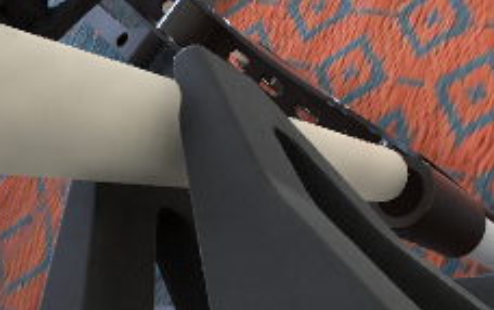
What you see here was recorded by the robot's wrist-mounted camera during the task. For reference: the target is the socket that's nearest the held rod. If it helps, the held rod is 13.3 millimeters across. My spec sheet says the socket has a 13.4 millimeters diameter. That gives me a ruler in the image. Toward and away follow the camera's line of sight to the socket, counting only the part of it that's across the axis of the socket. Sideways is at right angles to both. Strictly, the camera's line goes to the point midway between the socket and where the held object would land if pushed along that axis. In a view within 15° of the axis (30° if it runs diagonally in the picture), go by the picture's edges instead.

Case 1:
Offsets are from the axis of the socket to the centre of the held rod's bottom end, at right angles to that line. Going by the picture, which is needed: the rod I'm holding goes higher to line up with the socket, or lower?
lower

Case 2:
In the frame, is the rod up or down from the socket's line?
It's up from the line in the frame.

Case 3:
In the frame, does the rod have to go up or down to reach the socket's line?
It has to go down in the frame.

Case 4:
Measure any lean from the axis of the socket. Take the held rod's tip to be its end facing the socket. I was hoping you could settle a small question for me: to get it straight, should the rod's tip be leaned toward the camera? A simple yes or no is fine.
Yes

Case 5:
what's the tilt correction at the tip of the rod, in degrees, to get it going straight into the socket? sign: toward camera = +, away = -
+19°

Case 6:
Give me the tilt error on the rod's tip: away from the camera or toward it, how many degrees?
Away from the camera, 19°

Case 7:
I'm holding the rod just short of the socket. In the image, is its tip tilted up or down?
Up

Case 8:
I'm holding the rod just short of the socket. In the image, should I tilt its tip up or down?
Down

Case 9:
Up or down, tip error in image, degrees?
Up 6°

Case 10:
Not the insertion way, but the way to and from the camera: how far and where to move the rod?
4 mm closer to the camera

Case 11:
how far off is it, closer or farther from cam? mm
farther, 4 mm

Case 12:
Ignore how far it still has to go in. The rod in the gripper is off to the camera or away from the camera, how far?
Away from the camera, 4 mm.
